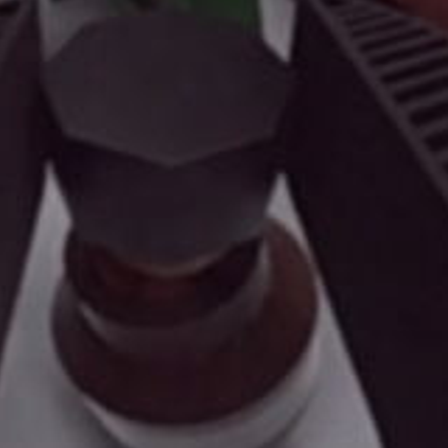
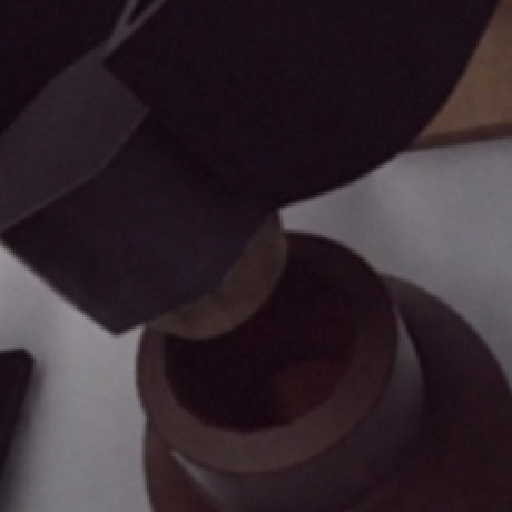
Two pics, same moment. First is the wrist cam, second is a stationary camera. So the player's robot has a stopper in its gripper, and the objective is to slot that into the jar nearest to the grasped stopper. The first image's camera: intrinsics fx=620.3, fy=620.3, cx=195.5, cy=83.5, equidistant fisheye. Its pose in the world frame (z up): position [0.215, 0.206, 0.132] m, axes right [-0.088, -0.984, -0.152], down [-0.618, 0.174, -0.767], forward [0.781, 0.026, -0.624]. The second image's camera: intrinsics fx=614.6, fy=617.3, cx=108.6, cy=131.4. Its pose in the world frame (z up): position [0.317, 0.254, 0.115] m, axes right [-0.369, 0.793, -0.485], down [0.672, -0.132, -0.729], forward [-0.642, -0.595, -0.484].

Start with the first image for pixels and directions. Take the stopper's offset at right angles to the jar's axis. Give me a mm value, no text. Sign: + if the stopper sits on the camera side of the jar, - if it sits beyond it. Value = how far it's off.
4.2
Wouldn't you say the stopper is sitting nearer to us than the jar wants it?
Yes
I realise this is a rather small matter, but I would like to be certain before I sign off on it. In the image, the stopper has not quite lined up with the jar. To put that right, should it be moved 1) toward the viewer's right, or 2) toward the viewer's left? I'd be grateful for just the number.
2
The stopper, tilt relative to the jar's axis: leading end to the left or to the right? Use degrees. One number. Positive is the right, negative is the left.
-10.7
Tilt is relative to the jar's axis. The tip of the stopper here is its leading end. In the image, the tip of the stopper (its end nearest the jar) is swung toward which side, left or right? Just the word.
left
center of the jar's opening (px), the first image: (159, 238)
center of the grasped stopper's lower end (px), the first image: (167, 226)
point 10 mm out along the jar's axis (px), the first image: (147, 199)
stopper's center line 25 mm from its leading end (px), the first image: (167, 97)
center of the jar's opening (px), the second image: (253, 333)
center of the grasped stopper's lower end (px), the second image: (220, 271)
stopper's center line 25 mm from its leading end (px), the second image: (94, 138)
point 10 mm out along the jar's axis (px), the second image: (222, 284)
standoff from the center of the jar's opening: 7.5 mm
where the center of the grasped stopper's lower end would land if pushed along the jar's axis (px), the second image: (242, 307)
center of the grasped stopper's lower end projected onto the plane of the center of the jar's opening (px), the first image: (175, 254)
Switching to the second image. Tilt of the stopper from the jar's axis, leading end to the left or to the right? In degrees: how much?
right, 8.8 degrees
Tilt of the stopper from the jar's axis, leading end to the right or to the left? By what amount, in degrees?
right, 8.8 degrees
